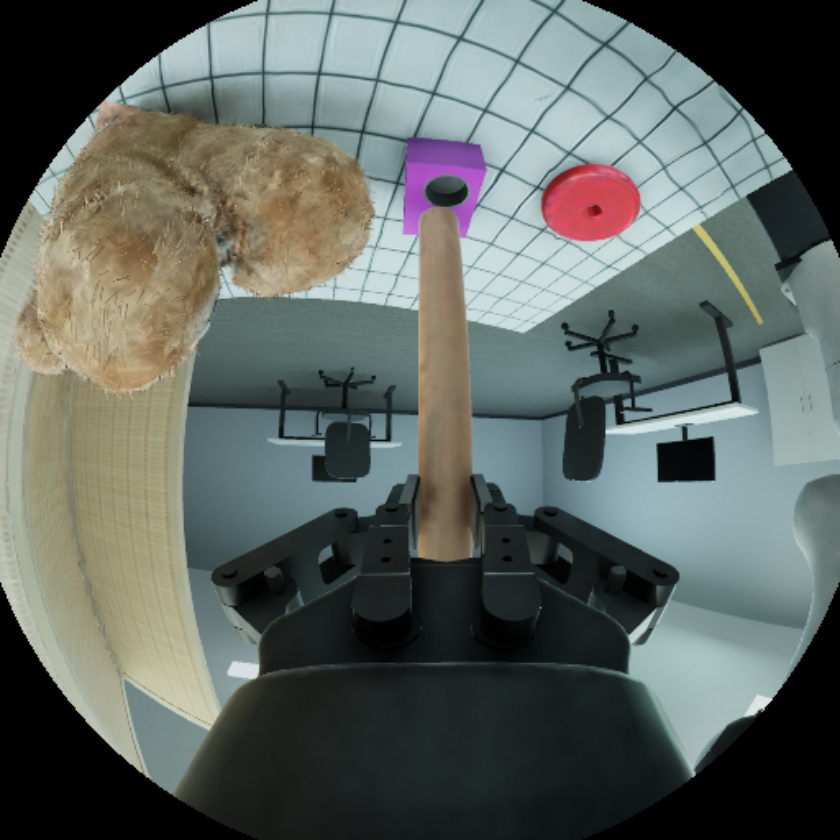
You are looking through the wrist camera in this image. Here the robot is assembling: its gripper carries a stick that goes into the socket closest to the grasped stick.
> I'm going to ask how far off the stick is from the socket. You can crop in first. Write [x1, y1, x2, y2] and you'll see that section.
[360, 110, 570, 320]
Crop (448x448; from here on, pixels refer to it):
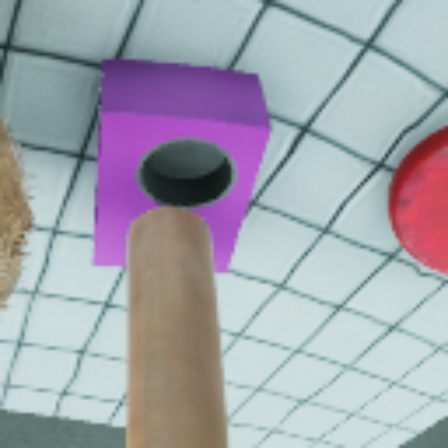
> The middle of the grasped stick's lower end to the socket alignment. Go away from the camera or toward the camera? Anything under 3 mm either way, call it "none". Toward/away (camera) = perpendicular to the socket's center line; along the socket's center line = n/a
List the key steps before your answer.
Leading end at [169, 234], socket at [186, 175]
Gap along the axis ≈ 23.6 mm
Pushed straight in, it lands at [166, 190]
Its miss has a component of 14.9 px away from the camera
Scale that way ≈ 2.03 px/mm
Offset = 14.9 / 2.03 = 7.3 mm
So: toward
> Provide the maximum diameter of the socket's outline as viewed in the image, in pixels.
92 px
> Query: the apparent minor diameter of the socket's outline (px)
65 px
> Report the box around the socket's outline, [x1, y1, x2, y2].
[140, 141, 232, 206]
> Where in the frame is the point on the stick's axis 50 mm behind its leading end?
[174, 346]
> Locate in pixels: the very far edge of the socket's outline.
[188, 206]
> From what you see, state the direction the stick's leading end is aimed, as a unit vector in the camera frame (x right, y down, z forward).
[0.00, -0.98, 0.19]
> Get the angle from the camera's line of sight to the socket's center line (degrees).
40°
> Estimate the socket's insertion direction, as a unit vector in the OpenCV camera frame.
[0.00, -0.99, 0.14]
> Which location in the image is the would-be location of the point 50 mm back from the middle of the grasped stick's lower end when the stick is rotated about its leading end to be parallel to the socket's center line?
[174, 350]
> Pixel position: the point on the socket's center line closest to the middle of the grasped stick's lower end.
[190, 218]
